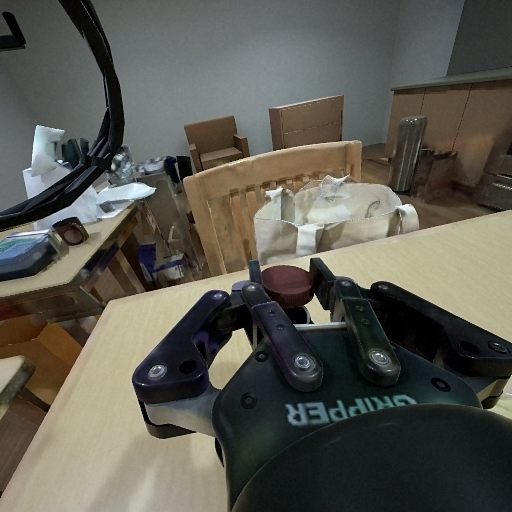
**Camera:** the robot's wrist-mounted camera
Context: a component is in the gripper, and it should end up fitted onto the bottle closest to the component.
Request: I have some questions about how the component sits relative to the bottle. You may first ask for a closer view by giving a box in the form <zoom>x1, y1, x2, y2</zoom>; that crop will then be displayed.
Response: <zoom>210, 240, 340, 370</zoom>
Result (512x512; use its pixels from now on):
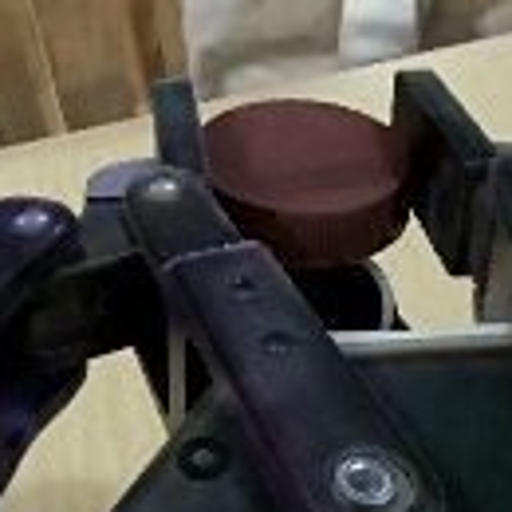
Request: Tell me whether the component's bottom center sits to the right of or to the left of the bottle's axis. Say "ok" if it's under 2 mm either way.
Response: ok
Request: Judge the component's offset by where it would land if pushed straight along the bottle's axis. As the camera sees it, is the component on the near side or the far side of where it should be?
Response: the far side
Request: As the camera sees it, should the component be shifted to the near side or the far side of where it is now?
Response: the near side
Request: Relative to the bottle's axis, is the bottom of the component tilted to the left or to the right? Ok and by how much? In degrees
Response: 8 deg left
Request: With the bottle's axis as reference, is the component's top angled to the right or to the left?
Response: right
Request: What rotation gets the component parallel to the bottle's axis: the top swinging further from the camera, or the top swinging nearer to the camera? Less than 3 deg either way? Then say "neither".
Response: nearer
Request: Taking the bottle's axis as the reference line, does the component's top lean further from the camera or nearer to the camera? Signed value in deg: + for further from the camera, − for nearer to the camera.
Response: 10
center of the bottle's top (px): (302, 300)
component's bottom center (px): (296, 198)
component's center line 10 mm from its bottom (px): (299, 152)
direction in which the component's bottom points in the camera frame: [0.01, 0.90, 0.43]
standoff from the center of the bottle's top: 21.5 mm
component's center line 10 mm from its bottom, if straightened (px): (291, 158)
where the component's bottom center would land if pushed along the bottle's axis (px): (306, 275)
